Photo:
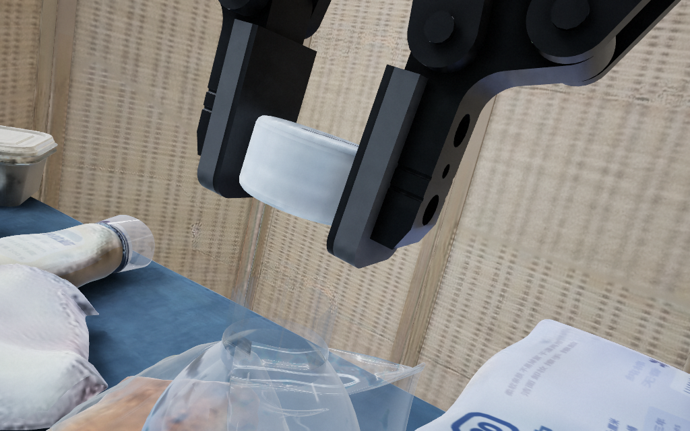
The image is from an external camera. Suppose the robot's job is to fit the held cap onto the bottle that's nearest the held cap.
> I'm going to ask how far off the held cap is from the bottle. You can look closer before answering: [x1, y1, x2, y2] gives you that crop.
[140, 100, 400, 360]
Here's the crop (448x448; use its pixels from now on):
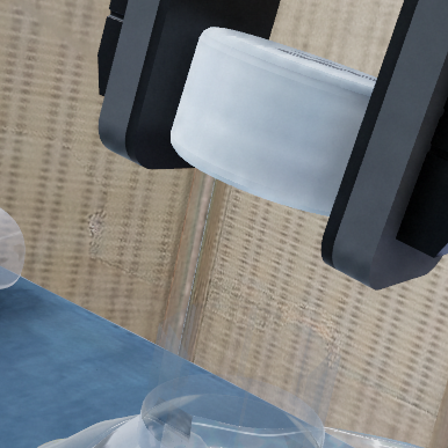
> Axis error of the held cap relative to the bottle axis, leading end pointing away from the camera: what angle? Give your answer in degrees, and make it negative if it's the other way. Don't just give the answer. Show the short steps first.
If it were straight, the held cap would be seen about 77° from end-on
It's seen about 78° from end-on
Its top leans 78 - 77 = 1° away from the camera, so its leading end points towards the camera
=> -1
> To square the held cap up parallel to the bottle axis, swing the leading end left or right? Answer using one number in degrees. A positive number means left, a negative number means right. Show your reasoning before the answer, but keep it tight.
Leading end at (281, 179)
10 mm back along its center line: (305, 107)
If it were straight, that would be at (296, 105)
The difference has a component of 9.3 px right
At about 7.81 px/mm, that's 9.3 / 7.81 = 1.2 mm
Its top leans asin(1.2 / 10) = 7° that way, so its leading end points left
=> -7
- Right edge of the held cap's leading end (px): (390, 215)
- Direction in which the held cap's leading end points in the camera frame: [-0.33, 0.92, 0.20]
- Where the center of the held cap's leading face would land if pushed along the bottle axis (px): (249, 338)
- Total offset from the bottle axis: 0.3 mm
